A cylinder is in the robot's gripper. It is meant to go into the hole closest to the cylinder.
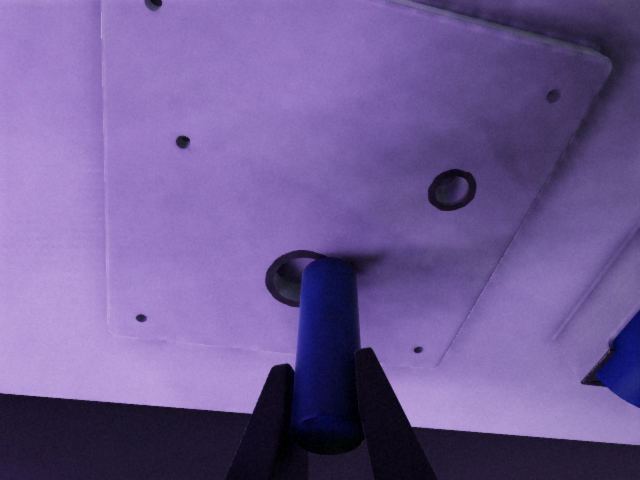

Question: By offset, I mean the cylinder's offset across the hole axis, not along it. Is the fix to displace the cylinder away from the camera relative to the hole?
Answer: Yes

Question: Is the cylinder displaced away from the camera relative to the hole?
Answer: No

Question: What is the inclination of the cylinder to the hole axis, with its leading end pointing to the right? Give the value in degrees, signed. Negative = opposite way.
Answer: +5

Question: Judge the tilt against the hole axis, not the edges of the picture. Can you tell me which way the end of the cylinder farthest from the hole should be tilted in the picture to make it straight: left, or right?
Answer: Right

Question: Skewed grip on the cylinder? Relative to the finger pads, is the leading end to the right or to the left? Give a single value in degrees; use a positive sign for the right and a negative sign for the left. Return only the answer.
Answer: +1
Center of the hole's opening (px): (303, 280)
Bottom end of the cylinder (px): (329, 277)
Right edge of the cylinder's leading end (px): (356, 276)
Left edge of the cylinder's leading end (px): (302, 278)
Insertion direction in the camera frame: [-0.07, -0.60, 0.80]
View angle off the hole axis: 42°
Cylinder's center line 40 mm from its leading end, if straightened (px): (344, 396)
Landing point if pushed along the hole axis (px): (328, 272)
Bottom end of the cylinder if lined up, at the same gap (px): (303, 284)
